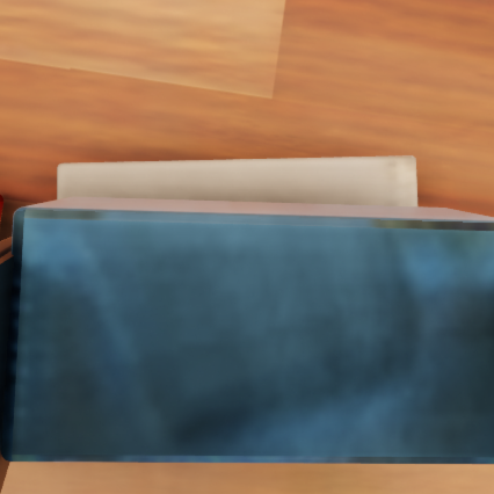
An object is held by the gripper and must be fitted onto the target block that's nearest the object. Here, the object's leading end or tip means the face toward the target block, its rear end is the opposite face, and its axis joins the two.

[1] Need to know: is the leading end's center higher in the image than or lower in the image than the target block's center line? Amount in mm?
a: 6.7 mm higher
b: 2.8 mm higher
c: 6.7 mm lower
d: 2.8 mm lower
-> c

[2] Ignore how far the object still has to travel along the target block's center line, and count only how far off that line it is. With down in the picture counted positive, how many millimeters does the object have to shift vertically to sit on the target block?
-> -6.7 mm

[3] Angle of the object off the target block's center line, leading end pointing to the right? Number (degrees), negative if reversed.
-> +3

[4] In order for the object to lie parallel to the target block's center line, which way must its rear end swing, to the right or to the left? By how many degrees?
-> 3° right

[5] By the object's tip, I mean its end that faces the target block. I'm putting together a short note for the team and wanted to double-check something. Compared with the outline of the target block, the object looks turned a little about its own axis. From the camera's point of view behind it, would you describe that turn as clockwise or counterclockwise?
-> Clockwise

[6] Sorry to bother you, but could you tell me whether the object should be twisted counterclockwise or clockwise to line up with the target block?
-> Counterclockwise

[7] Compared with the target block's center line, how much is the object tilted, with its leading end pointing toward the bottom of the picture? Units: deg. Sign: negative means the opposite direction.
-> -2

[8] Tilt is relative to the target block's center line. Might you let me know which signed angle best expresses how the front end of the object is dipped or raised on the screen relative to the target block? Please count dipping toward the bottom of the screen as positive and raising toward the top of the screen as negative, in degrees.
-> -2°
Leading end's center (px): (258, 294)
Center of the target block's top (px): (244, 246)
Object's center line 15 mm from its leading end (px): (263, 314)
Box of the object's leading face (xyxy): [58, 196, 449, 390]
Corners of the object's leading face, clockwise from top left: (67, 196), (449, 207), (445, 390), (58, 385)
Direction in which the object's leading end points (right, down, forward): [-0.07, 0.05, 1.00]
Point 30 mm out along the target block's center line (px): (262, 265)

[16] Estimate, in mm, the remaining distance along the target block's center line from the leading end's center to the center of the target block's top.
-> Hard to tell from nearly end-on: roughly 2 to 15 mm. A look from the side would settle it.
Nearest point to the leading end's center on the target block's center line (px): (248, 250)
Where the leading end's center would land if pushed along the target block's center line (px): (253, 287)
